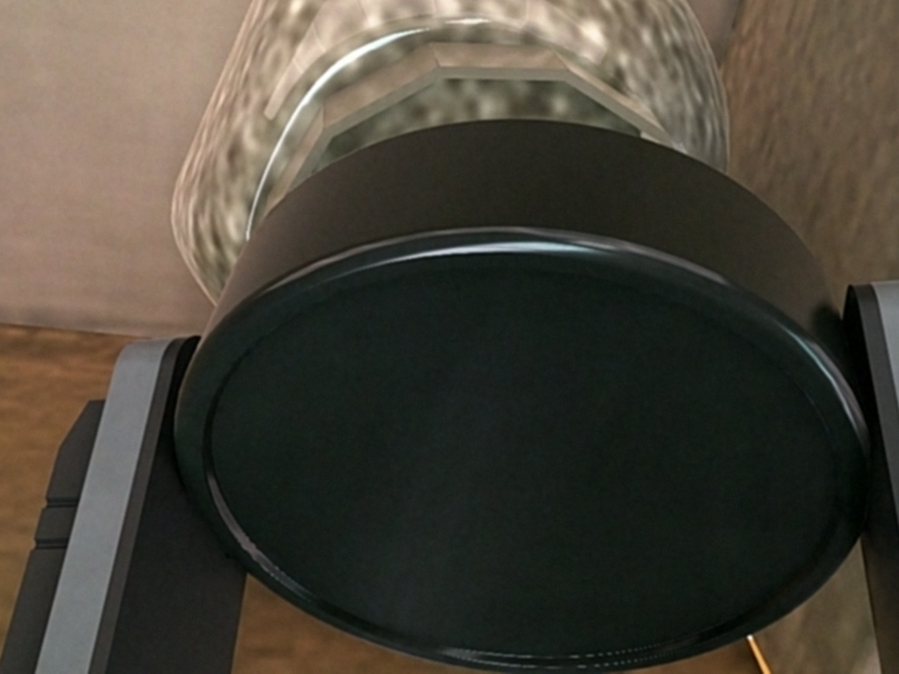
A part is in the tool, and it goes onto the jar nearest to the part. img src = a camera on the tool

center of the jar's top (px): [490, 289]
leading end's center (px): [526, 381]
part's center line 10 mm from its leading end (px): [520, 453]
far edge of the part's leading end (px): [597, 554]
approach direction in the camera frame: [-0.15, -0.44, 0.89]
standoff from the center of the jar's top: 23.2 mm
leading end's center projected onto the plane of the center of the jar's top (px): [495, 288]
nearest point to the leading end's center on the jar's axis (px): [521, 382]
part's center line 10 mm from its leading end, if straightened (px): [543, 433]
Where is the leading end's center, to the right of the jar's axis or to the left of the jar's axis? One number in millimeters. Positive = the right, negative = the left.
0.6
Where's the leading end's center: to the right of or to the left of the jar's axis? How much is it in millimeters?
right, 0.6 mm
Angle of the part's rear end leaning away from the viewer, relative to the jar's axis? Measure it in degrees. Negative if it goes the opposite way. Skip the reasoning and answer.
11
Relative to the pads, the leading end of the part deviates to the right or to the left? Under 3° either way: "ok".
ok
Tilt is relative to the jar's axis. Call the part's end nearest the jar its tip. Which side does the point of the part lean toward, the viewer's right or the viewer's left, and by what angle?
The viewer's right, 17°
